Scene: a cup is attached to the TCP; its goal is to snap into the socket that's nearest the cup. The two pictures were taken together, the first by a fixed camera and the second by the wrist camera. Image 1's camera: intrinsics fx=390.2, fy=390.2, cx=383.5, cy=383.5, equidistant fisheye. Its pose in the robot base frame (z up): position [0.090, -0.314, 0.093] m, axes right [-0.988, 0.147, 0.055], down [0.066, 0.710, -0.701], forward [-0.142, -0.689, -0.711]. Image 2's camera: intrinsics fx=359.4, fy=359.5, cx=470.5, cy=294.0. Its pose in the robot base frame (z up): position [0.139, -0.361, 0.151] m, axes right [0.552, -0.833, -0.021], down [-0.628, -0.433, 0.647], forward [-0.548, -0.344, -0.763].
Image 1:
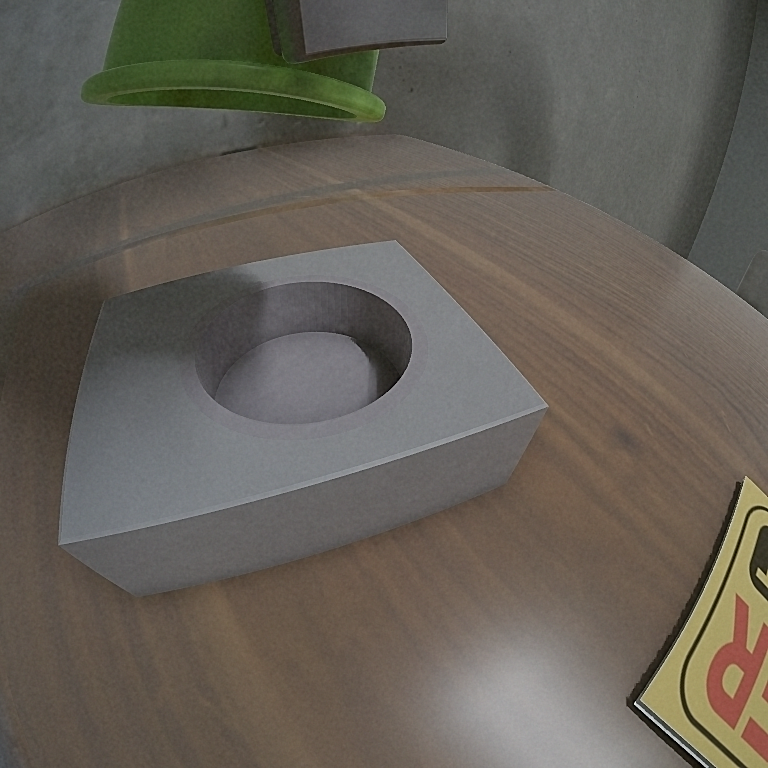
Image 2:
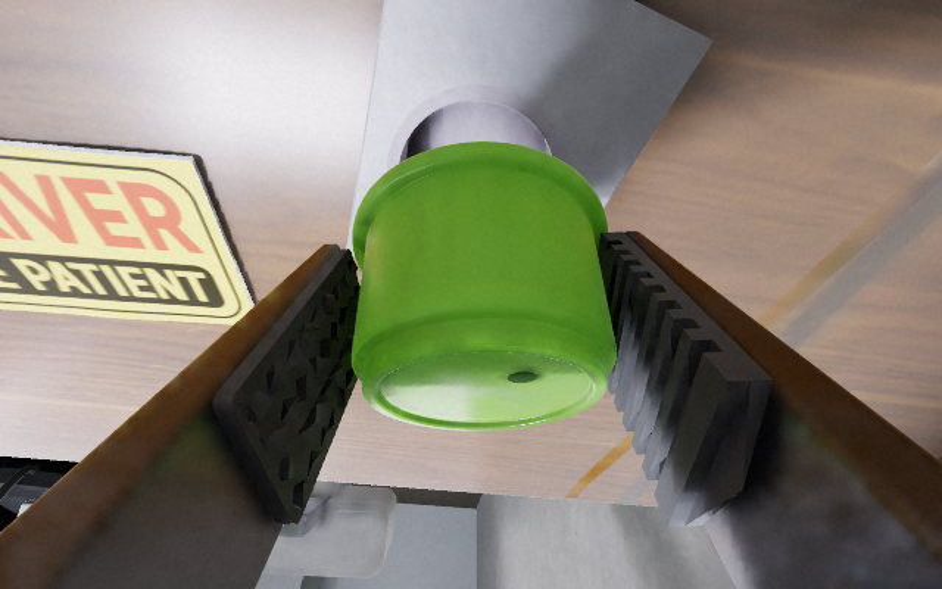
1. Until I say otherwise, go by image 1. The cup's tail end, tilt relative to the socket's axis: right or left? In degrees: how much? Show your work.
Leading end at (232, 102)
10 mm back along its center line: (243, 47)
If it were straight, that would be at (230, 46)
The difference has a component of 13.3 px right
At about 6.22 px/mm, that's 13.3 / 6.22 = 2.1 mm
Its tail end leans asin(2.1 / 10) = 12° that way, so its leading end points left
So: 12 degrees right
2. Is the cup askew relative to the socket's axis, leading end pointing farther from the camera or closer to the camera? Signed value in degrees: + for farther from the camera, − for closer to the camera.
-8
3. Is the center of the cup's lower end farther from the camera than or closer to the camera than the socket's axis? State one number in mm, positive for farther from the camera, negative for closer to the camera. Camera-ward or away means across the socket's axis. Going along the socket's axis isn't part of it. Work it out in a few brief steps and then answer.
Image 1: leading end at (232, 102), socket at (301, 337)
Image 2: leading end at (479, 251), socket at (476, 185)
Let g be the gap along the axis, d the offset away from image 1's camera, and s the offset to the right in image 1
s ≈ -9.3 mm
In image 1 it looks 40.6 mm out along the axis: 0.79 g + 0.62 d + 0.04 s = 40.6
In image 2 it looks 1.0 mm across the axis (right is positive): 0.91 d - 0.42 s = 1.0
Solving: g = 54.4 mm, d = -3.2 mm
So: -3.2
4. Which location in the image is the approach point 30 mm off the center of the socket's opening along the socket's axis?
(292, 219)
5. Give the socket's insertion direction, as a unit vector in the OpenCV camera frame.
[-0.06, 0.70, 0.71]
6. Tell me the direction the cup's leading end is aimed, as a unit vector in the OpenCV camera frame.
[-0.22, 0.81, 0.55]
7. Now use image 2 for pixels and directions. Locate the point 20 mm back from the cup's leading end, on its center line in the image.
(482, 336)
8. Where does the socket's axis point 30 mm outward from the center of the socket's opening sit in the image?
(474, 231)
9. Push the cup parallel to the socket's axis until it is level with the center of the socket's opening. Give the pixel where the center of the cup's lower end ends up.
(479, 157)
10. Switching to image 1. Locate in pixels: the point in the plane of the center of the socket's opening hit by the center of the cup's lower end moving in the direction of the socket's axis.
(264, 352)
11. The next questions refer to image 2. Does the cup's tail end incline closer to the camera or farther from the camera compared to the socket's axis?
farther
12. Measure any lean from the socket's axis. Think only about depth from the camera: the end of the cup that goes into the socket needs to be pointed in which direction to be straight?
Away from the camera
